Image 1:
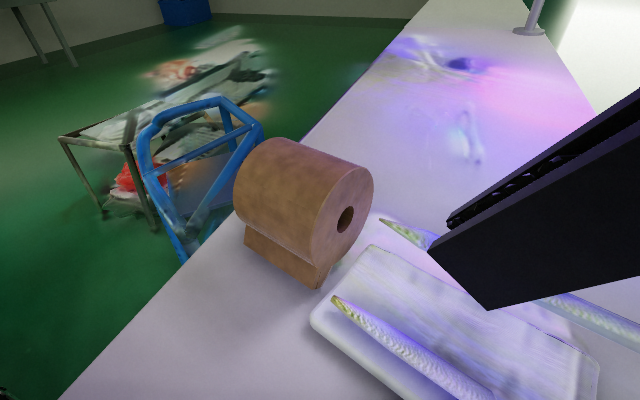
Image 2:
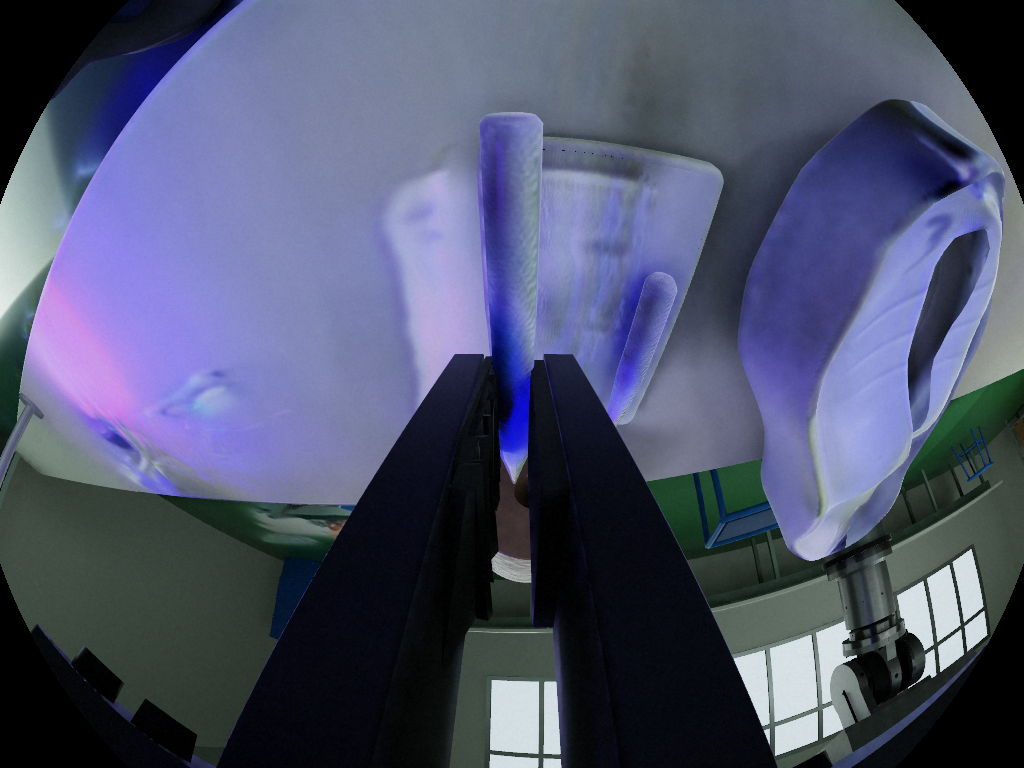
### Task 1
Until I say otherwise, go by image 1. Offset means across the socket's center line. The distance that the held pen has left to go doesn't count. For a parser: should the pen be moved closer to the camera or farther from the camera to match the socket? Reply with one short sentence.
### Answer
It should be moved closer to the camera.
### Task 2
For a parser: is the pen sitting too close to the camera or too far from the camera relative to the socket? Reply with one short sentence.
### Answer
It is too far from the camera.
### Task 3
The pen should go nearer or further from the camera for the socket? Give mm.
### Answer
Nearer, 2.6 mm.
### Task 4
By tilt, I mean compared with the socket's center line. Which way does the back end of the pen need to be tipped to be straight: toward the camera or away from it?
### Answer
The back end needs to be tipped toward the camera.
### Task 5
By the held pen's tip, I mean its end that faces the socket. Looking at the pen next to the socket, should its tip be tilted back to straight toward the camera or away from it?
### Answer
Its tip should be tilted back away from the camera.
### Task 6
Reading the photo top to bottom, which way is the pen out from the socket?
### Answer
Toward the top
